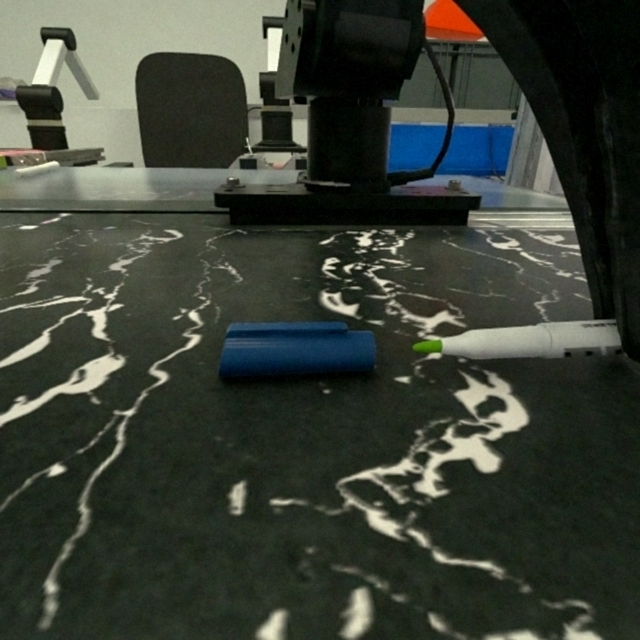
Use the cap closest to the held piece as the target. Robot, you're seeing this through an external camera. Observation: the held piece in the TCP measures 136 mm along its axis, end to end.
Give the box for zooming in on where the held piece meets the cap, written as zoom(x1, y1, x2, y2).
zoom(330, 220, 540, 430)
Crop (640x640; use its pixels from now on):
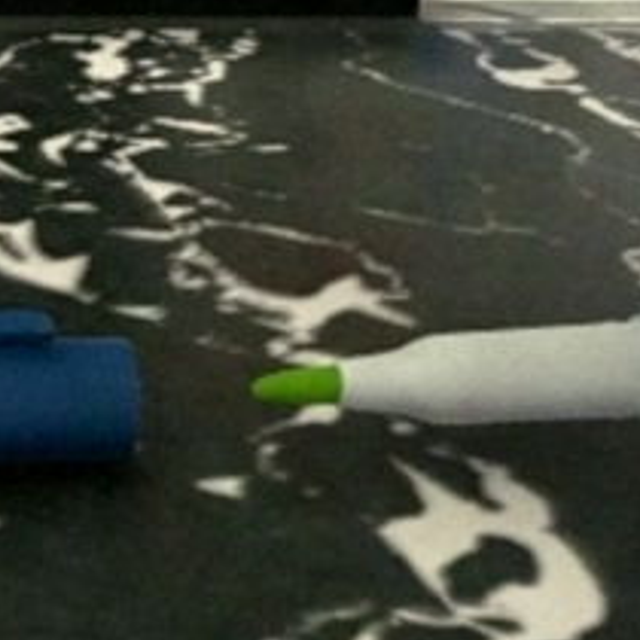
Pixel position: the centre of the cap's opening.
(126, 397)
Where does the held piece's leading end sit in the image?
(252, 389)
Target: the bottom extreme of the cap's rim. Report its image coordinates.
(127, 449)
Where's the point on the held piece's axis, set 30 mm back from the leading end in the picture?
(571, 371)
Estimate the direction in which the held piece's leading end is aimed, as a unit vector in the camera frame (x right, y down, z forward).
[-0.99, 0.05, -0.10]
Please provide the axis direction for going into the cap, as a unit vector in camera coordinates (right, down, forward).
[-0.99, 0.02, -0.10]
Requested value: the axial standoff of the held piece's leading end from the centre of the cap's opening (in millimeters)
10.8 mm
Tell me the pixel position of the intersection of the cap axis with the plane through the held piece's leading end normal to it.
(242, 394)
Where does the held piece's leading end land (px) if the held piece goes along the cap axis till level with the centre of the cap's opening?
(133, 392)
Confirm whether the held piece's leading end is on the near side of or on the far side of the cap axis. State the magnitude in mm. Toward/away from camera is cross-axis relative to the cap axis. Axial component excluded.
Near side, 3.1 mm
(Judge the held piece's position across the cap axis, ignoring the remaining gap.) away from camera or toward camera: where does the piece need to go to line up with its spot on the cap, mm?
away from camera, 3.1 mm
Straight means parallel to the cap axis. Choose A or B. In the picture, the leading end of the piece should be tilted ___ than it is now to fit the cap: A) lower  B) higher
B
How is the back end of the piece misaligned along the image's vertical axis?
Tilted up
